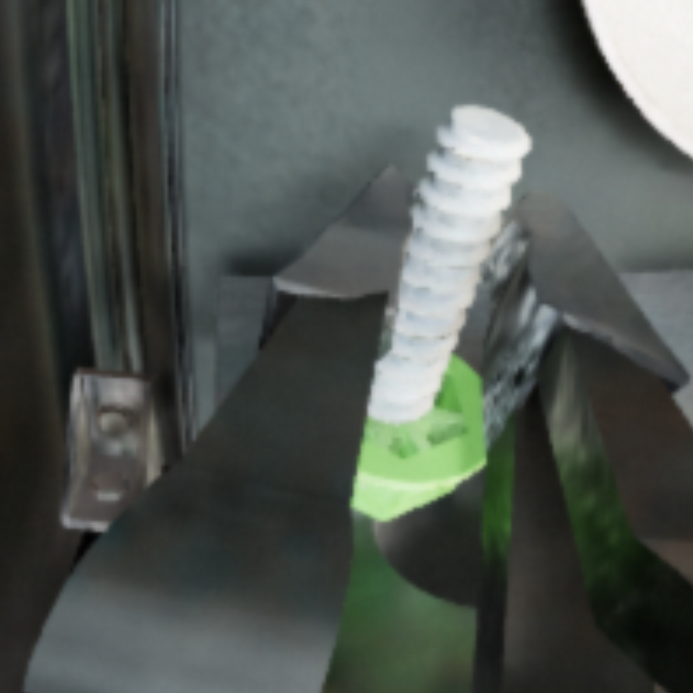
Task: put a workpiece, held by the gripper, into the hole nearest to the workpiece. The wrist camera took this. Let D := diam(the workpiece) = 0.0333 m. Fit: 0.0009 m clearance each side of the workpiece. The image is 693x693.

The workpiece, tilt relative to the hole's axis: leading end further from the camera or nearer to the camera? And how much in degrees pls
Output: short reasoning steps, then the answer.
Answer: If it were straight, the workpiece would be seen about 50° from end-on
It's seen about 45° from end-on
Its rear end leans 50 - 45 = 5° nearer to the camera, so its leading end points further from the camera
=> 5° further

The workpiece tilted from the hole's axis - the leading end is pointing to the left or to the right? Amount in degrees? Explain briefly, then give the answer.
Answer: Leading end at (371, 456)
50 mm back along its center line: (465, 189)
If it were straight, that would be at (401, 159)
The difference has a component of 68.2 px to the right
At about 7.76 px/mm, that's 68.2 / 7.76 = 8.8 mm
Its rear end leans asin(8.8 / 50) = 10° that way, so its leading end points to the left
=> 10° left

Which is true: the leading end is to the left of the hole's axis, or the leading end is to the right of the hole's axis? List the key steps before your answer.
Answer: Leading end at (371, 456), hole at (484, 529)
Gap along the axis ≈ 11.3 mm
Pushed straight in, it lands at (365, 508)
Its miss has a component of 121.0 px to the left
Scale that way ≈ 6.33 px/mm
Offset = 121.0 / 6.33 = 19.1 mm
=> left
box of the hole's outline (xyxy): [374, 460, 594, 608]
